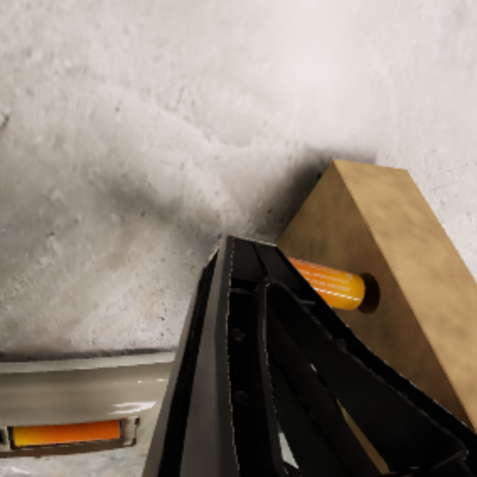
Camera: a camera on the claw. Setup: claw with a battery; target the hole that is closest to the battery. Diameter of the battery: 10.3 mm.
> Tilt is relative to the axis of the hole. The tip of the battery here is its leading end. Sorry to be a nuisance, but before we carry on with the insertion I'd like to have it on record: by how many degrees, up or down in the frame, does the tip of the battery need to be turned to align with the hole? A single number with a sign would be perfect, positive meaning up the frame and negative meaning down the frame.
+12°
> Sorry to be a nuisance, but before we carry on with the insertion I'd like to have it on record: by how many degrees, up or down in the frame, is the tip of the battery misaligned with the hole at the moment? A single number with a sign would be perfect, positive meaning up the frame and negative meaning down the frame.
-12°
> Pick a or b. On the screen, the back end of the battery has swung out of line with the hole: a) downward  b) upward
b
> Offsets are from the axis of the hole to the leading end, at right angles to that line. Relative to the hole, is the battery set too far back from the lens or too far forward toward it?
Too far back from the lens, 2 mm.
